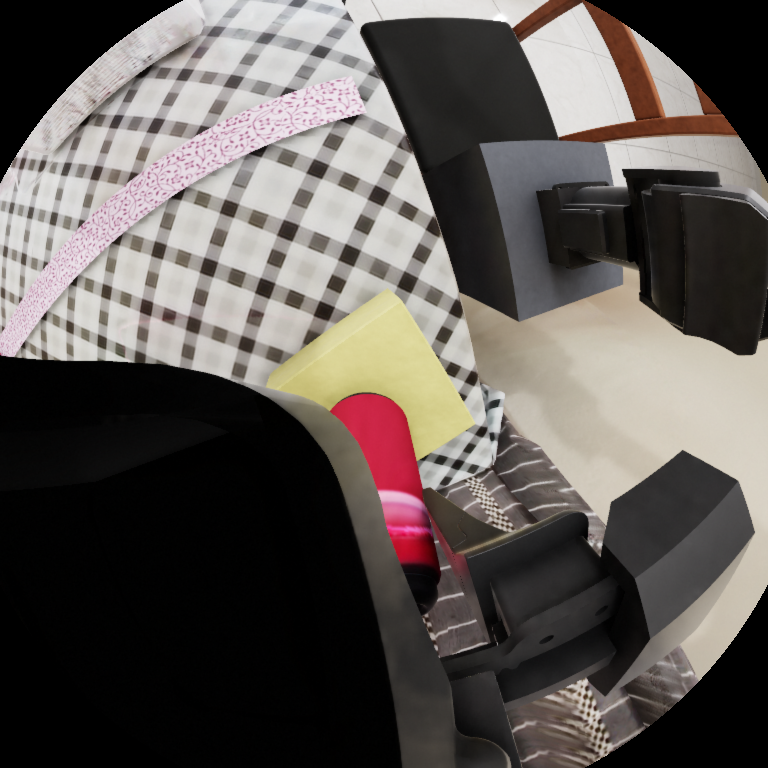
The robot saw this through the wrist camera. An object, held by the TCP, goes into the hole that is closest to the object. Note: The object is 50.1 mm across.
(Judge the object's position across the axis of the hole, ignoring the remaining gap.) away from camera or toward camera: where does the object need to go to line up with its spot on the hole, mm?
away from camera, 8 mm

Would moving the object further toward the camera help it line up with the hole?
No

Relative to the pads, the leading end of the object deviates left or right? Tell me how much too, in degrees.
0 deg

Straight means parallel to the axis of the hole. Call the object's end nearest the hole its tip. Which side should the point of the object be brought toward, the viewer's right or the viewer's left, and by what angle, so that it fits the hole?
The viewer's left, 3°

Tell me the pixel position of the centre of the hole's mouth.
(365, 427)

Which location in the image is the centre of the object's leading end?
(364, 423)

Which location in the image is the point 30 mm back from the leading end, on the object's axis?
(368, 456)

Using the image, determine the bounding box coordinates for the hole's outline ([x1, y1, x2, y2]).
[325, 392, 403, 456]

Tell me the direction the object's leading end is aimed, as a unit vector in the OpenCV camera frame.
[-0.12, -0.47, 0.87]

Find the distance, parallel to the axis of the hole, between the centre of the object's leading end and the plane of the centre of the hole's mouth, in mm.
7 mm

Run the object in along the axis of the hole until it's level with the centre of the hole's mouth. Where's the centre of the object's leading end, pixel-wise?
(363, 417)

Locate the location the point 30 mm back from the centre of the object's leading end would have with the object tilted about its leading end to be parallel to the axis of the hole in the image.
(371, 455)

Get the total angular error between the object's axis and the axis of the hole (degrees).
3 deg
